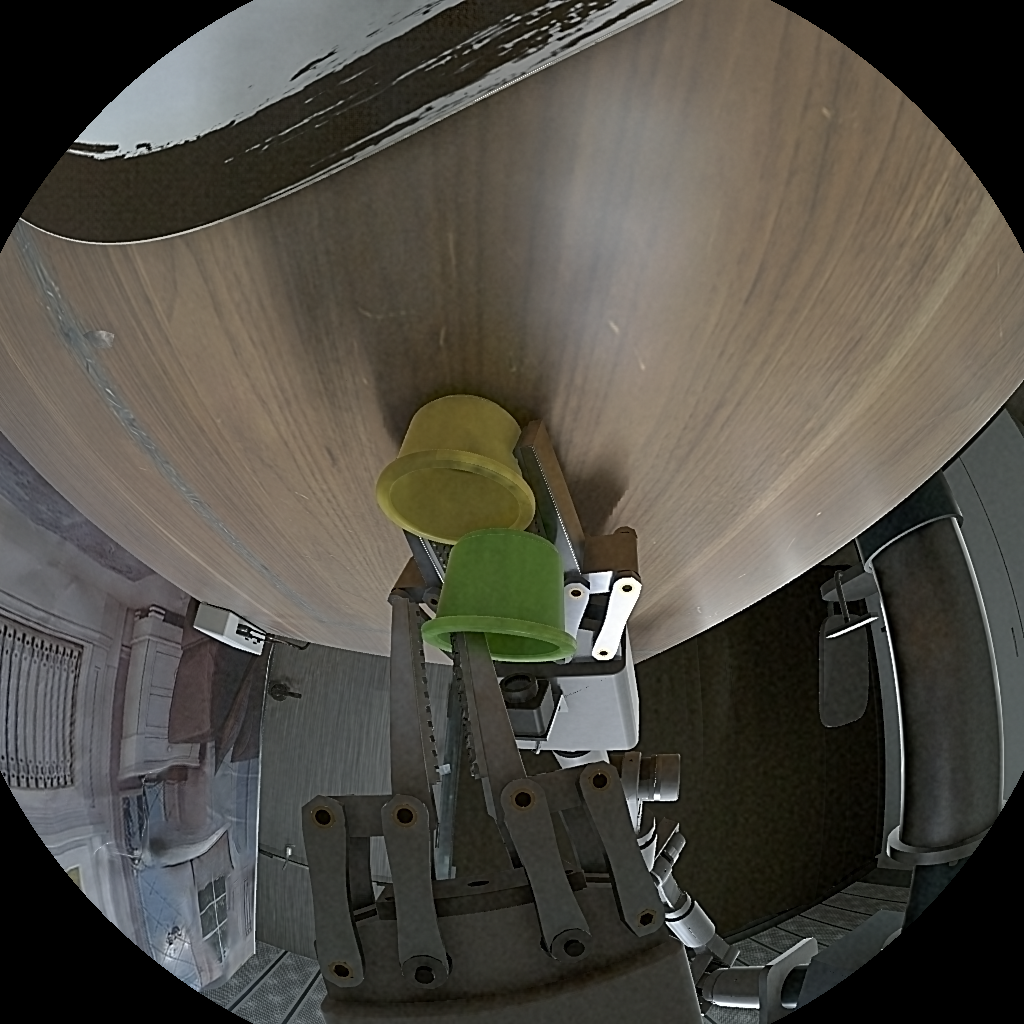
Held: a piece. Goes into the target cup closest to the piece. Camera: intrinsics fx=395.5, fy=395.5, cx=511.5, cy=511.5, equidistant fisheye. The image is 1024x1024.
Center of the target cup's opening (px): [453, 509]
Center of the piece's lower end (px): [507, 552]
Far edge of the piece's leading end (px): [502, 571]
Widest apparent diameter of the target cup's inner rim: 133 px
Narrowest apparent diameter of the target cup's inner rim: 68 px
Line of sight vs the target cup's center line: 59°
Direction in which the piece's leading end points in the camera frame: [0.09, -0.85, 0.52]
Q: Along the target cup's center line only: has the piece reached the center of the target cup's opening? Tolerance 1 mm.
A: No
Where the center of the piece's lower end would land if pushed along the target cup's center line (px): [508, 531]
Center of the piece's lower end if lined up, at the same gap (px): [450, 531]
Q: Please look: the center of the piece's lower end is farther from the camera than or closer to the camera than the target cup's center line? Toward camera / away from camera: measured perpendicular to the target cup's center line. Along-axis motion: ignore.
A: Farther
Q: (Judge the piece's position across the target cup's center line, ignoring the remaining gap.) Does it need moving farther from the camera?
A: No.
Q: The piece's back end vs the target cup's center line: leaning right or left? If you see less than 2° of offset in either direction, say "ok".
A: ok
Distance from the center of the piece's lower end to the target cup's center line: 22.9 mm
